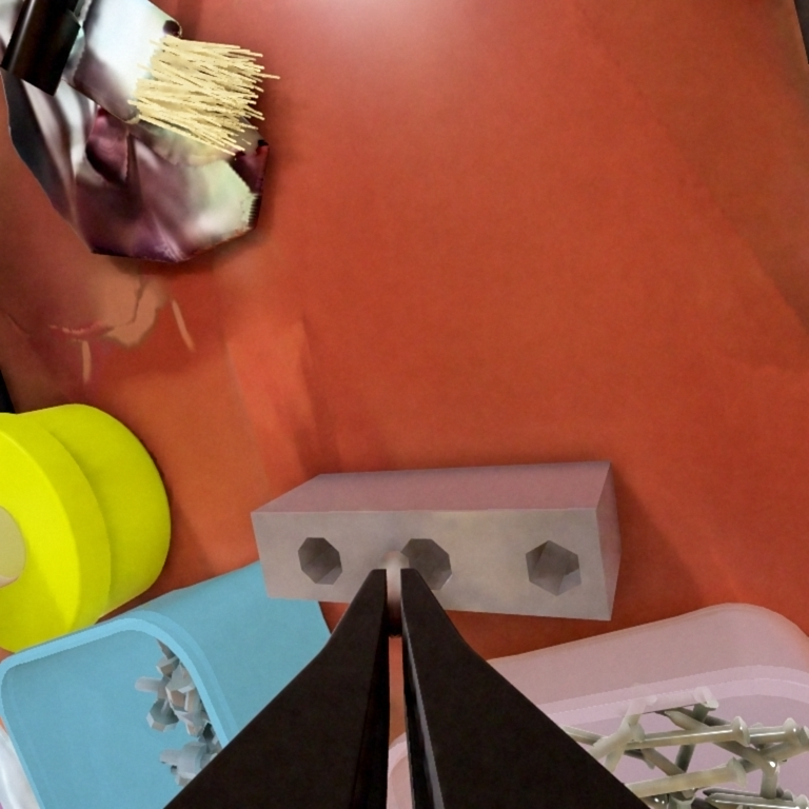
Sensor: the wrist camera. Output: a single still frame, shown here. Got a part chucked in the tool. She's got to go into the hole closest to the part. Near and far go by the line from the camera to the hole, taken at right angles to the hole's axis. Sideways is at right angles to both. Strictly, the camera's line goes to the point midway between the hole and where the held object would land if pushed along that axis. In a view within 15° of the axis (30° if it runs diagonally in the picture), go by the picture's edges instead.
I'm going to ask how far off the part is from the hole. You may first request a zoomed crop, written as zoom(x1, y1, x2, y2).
zoom(230, 440, 470, 680)
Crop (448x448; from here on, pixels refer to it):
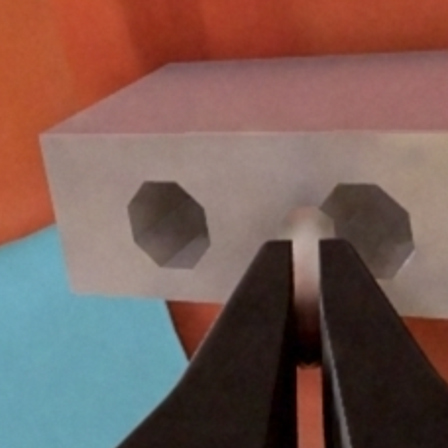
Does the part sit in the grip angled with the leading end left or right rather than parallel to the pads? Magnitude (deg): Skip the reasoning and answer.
0 degrees
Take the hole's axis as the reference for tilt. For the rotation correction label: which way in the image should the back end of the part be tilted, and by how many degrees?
Left, 11°
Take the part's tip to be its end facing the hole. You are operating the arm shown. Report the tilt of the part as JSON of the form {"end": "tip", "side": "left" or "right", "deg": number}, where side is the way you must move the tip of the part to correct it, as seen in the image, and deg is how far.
{"end": "tip", "side": "right", "deg": 11}
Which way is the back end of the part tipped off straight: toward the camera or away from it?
The back end is tipped toward the camera.
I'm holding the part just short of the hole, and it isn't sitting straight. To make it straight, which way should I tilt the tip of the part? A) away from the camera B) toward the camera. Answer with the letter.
B
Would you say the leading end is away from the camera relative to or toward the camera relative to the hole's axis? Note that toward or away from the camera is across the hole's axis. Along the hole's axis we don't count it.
Away
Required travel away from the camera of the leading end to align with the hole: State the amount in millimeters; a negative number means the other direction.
-5
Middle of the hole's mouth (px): [365, 231]
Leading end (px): [306, 233]
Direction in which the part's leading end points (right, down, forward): [-0.02, 0.02, 1.00]
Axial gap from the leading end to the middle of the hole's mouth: 3 mm
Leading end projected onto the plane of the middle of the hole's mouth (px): [315, 224]
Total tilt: 28 degrees
